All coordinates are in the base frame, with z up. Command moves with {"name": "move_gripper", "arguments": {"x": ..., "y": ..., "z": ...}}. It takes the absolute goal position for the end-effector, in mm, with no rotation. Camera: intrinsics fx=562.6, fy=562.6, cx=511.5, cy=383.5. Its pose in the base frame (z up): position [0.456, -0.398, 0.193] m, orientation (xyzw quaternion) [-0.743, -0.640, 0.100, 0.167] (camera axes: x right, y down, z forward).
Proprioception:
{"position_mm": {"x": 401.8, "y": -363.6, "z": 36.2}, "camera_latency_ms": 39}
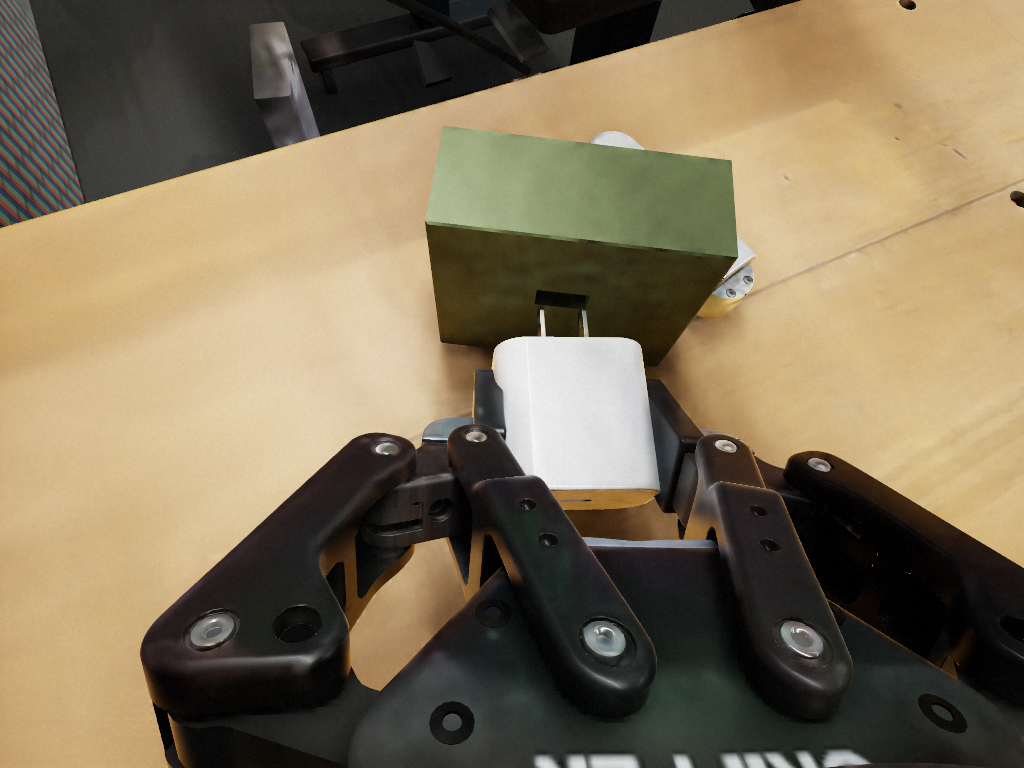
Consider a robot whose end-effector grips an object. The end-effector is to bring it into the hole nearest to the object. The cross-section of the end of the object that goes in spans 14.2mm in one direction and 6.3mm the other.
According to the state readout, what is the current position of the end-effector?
{"x": 401.8, "y": -363.6, "z": 36.2}

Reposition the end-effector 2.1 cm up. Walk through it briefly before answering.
Now at {"x": 401.8, "y": -363.6, "z": 36.2}
Move by {"x": 0.0, "y": 0.0, "z": 21.0}
x: 401.8 + 0.0 = 401.8
y: -363.6 + 0.0 = -363.6
z: 36.2 + 21.0 = 57.2
So: {"name": "move_gripper", "arguments": {"x": 401.8, "y": -363.6, "z": 57.2}}
